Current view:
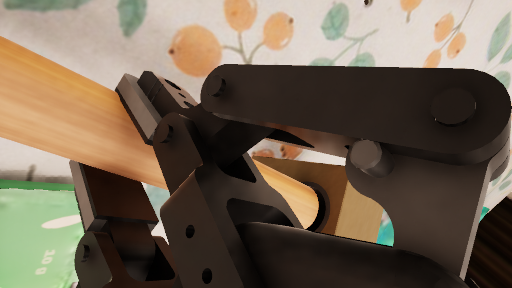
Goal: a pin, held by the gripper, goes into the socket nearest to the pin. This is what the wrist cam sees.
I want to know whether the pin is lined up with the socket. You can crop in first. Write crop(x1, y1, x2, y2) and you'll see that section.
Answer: crop(250, 130, 360, 240)
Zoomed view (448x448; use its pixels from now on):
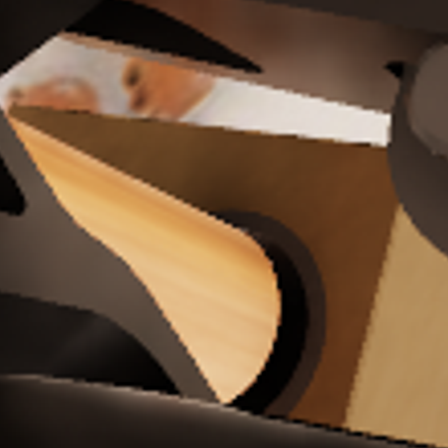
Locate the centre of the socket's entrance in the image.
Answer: (217, 326)
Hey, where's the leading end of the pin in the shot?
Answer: (204, 318)
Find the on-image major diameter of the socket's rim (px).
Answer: 206
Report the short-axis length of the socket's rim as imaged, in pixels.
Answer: 167
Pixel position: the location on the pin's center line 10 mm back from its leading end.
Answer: (160, 300)
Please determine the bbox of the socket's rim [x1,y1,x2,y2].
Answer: [136, 229, 308, 431]
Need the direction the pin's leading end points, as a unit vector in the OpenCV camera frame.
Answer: [0.69, 0.37, 0.62]
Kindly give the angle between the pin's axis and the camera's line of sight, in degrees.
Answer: 40
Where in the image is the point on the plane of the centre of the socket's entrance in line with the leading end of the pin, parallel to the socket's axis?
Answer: (218, 323)
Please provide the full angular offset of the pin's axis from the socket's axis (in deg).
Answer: 2
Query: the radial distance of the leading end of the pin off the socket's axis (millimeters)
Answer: 0.4
